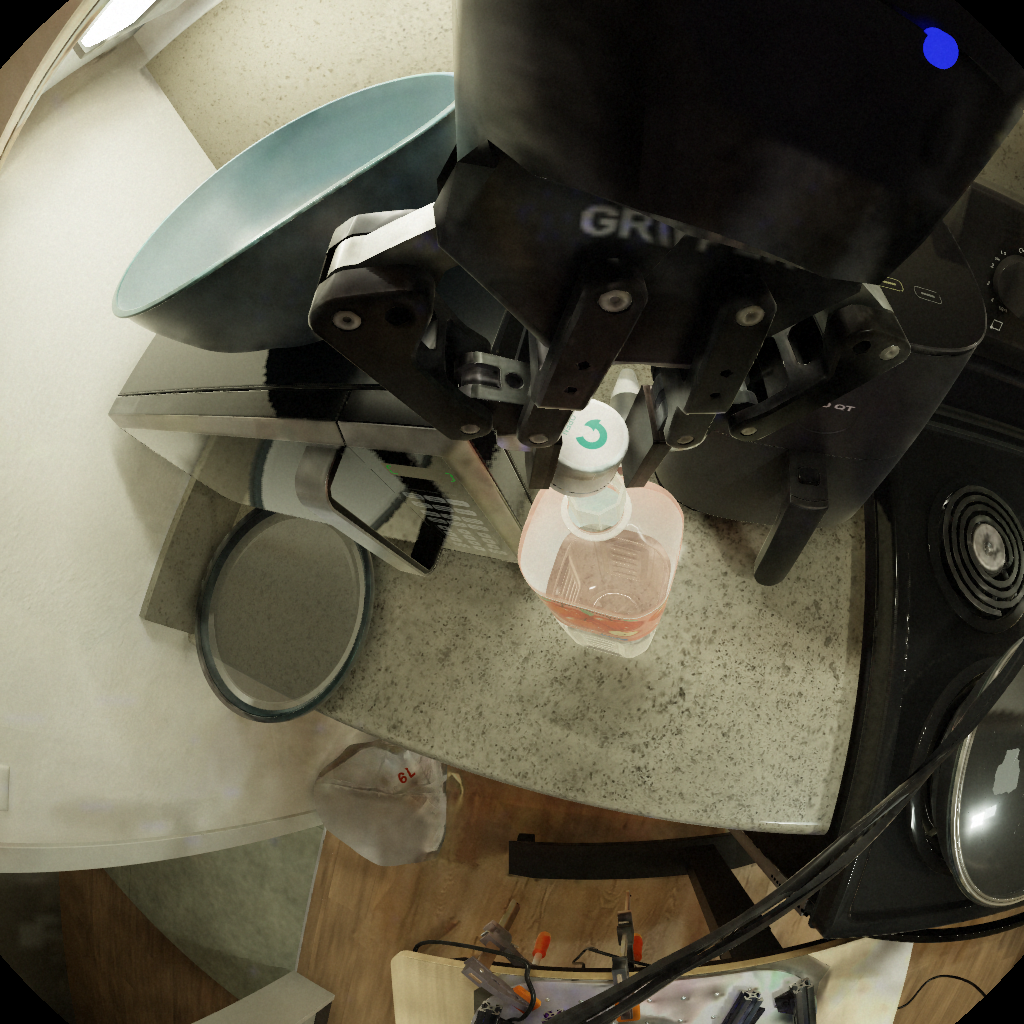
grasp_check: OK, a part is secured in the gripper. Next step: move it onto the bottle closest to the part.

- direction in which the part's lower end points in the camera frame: [-0.02, 0.32, 0.95]
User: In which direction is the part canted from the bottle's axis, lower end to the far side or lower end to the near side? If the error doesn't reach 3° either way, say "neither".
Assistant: far side
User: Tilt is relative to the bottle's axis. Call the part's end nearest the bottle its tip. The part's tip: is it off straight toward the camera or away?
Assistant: Away, by 7°.
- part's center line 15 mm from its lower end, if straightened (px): (572, 440)
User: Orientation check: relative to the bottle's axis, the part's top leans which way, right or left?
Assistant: right
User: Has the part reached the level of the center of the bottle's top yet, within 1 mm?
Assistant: no
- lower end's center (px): (576, 461)
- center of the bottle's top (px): (595, 487)
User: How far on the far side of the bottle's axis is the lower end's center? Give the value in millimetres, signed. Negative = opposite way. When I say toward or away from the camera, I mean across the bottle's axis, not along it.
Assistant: 2.8
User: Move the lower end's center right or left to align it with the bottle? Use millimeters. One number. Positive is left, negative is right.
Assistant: -5.4
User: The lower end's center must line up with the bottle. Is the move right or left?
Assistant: right
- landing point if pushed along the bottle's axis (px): (581, 484)
